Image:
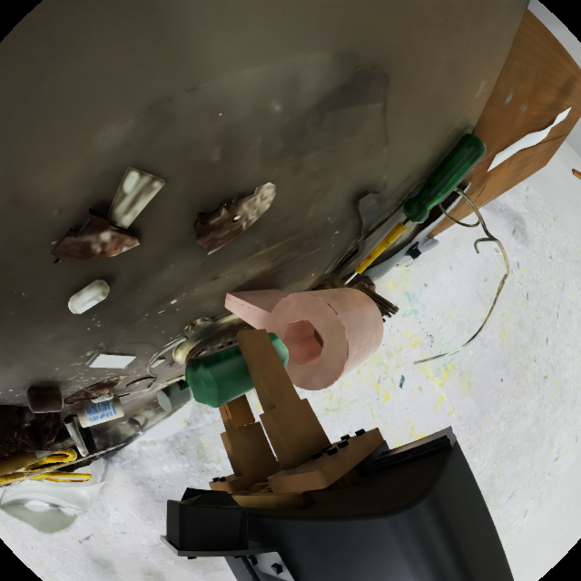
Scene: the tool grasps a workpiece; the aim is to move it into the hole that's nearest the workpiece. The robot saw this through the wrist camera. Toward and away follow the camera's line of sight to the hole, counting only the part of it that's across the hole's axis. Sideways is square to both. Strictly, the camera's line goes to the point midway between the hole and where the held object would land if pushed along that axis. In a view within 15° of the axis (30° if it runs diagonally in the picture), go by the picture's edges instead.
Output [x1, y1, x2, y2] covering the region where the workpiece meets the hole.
[120, 220, 440, 540]
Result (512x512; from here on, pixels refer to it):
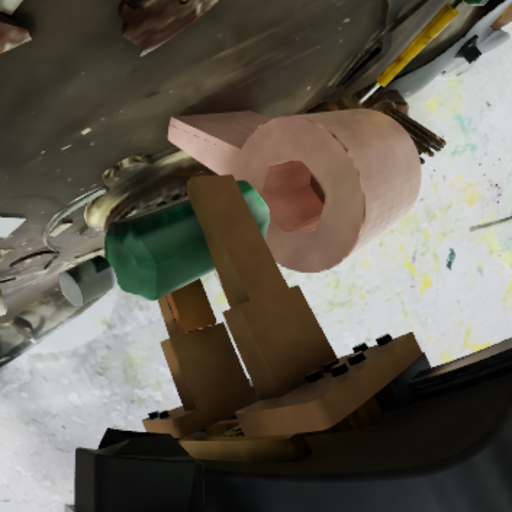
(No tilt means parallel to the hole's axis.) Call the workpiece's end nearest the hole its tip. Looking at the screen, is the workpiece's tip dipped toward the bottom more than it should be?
No
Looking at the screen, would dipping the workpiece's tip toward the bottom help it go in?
Yes
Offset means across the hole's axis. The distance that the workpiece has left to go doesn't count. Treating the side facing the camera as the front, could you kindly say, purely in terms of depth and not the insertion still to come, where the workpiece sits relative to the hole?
In front of it
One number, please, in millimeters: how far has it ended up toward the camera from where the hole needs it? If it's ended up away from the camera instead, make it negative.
+2.6 mm
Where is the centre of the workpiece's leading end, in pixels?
(247,211)
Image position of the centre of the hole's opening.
(291,197)
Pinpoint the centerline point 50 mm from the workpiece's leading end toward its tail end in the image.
(121,266)
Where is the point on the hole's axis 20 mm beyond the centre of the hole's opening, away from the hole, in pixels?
(257,209)
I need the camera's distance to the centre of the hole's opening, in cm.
16.3 cm
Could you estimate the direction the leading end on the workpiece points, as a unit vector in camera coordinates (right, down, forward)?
[0.60, -0.13, 0.79]
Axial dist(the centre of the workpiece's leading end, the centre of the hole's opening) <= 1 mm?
No
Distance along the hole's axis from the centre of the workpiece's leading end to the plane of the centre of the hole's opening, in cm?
2.74 cm
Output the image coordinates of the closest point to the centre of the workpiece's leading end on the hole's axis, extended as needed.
(243,214)
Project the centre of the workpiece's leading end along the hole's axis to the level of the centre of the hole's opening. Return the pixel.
(296,194)
